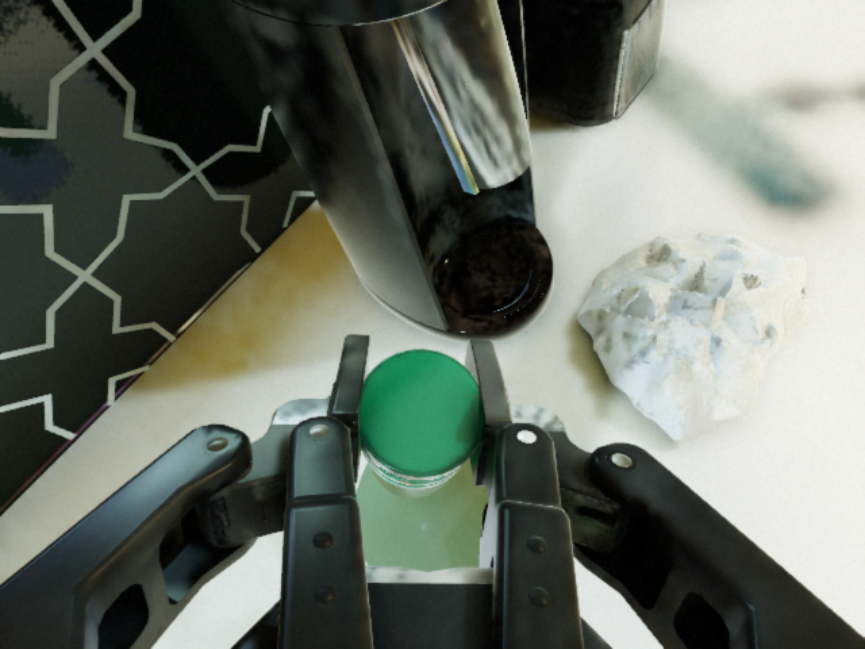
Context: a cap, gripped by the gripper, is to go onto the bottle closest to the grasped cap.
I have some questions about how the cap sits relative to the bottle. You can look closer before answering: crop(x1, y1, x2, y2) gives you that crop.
crop(290, 340, 500, 550)
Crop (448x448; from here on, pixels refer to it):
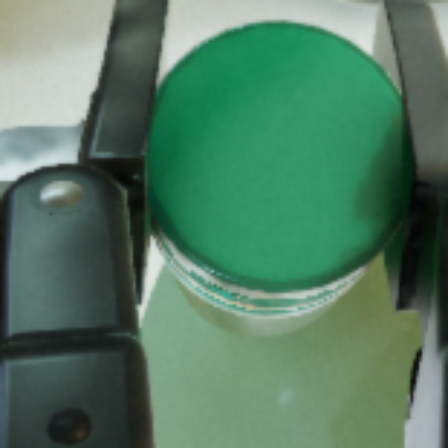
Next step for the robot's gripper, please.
Tilt the cap's tail end 14.9° left and 3.9° up in the image, pivoting on its bottom. Shift the cap 1.4 mm left and 4.4 mm down in the image. Then slide it straight on.
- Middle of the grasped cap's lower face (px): (268, 195)
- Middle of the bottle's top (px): (264, 238)
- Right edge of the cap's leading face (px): (388, 195)
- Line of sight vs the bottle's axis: 18.9°
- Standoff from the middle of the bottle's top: 4.4 mm
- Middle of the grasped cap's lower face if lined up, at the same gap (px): (257, 229)
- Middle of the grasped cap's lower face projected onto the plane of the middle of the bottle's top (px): (275, 204)
